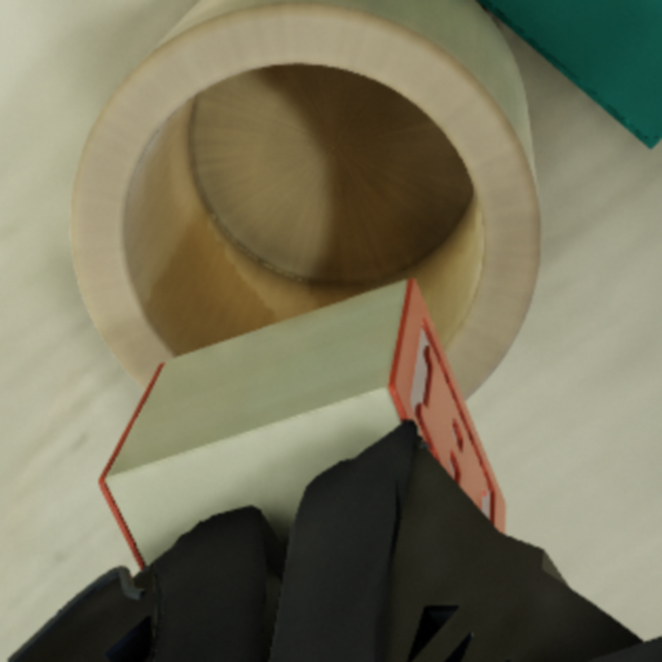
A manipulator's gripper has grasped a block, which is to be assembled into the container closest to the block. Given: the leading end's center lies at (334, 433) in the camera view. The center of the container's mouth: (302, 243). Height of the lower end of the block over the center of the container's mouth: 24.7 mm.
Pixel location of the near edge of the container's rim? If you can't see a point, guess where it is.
(346, 69)
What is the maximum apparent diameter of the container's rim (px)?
362
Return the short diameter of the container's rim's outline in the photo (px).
341
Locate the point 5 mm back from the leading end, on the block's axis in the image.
(329, 453)
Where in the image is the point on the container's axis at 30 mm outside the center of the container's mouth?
(273, 330)
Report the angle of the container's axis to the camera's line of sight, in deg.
18.6
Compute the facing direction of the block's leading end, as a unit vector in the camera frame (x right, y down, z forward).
[0.10, -0.37, 0.92]
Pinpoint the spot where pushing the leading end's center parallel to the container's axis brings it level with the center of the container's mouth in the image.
(350, 352)
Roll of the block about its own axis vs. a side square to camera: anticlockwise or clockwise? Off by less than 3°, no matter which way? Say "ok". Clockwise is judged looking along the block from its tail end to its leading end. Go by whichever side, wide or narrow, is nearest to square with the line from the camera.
Anticlockwise
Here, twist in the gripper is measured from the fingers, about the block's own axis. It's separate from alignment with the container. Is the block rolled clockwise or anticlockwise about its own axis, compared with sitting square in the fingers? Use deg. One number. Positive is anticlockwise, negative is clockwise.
-4.2
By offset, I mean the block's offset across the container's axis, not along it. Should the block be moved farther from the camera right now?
No
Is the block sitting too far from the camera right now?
Yes
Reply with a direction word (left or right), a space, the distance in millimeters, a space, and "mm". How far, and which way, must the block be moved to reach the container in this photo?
left 9.2 mm
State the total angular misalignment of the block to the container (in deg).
1.9
